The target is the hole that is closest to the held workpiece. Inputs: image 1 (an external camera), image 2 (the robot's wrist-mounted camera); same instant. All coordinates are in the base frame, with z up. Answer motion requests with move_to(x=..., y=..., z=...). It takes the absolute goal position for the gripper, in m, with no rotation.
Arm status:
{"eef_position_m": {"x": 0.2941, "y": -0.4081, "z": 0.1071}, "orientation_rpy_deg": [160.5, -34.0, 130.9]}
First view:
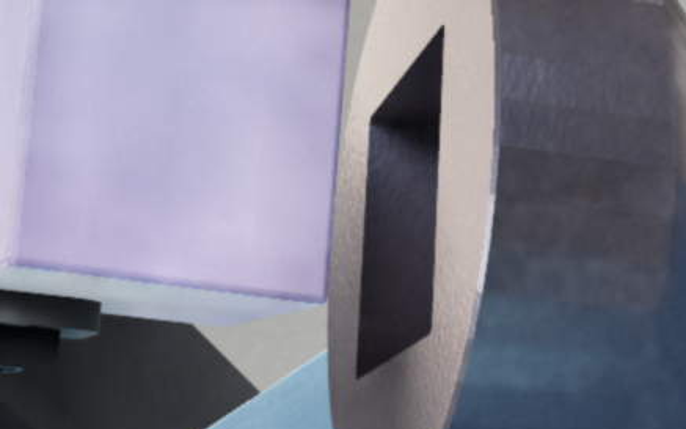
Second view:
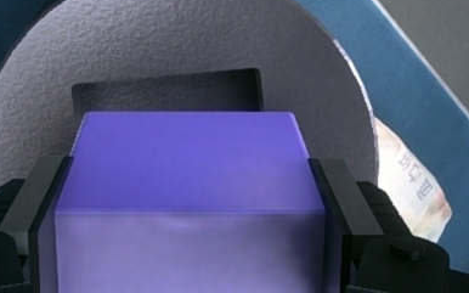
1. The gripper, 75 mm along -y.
move_to(x=0.2941, y=-0.4831, z=0.1071)
